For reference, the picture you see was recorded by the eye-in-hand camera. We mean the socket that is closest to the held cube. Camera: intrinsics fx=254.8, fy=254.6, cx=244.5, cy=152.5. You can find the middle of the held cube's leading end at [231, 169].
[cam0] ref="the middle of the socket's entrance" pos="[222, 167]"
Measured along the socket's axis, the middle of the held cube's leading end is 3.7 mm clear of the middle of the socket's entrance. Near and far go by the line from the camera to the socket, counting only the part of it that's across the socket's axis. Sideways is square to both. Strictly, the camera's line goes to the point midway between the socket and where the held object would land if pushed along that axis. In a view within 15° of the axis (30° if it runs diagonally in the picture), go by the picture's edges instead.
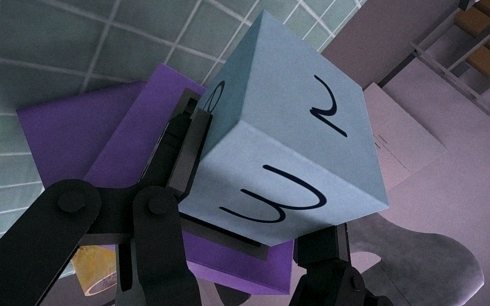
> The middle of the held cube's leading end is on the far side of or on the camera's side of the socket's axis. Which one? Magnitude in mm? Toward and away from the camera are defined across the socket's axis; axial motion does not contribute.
1 mm to the far side
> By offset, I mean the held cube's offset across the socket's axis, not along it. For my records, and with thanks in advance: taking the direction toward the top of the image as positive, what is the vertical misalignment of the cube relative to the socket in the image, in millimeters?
-4 mm
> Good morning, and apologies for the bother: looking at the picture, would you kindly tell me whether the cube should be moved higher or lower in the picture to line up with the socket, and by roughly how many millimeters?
Higher, by 4 mm
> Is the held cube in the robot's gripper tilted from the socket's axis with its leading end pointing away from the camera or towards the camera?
towards
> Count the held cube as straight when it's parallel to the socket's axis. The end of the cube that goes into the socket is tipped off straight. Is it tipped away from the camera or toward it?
toward
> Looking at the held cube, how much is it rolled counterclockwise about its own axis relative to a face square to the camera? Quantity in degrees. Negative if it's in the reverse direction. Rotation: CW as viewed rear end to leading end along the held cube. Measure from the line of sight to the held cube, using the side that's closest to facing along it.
32
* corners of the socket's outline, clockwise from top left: [190, 96], [276, 145], [260, 248], [140, 201]
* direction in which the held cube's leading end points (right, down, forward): [-0.55, 0.46, 0.70]
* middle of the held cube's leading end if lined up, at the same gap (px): [225, 164]
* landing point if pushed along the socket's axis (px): [228, 172]
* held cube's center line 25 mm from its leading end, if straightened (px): [254, 151]
